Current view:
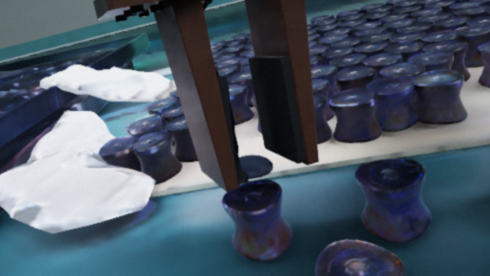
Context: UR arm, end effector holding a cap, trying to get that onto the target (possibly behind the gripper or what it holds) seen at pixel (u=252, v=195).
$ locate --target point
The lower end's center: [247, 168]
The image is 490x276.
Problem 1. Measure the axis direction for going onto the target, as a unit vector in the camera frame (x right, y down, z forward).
[0.25, 0.92, 0.30]

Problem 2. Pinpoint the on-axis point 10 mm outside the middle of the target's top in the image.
[246, 172]

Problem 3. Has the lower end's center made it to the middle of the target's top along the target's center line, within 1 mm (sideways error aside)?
no

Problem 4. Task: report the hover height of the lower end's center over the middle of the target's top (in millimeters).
9.8

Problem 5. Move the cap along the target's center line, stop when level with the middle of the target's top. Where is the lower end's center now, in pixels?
[252, 191]

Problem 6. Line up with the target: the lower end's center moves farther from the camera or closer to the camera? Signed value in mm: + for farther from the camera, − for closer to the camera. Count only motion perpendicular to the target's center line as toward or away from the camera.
-2.7

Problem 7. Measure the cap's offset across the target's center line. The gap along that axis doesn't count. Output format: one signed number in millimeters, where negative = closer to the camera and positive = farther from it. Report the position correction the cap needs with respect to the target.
-2.7

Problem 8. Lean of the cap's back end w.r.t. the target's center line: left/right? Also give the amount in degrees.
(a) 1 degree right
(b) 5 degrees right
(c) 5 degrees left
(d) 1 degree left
b

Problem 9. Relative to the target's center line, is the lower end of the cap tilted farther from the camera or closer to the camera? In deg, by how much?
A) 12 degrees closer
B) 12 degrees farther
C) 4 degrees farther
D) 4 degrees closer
D

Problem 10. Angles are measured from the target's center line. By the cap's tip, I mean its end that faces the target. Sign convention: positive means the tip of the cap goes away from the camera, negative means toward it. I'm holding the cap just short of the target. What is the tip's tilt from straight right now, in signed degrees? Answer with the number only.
-4
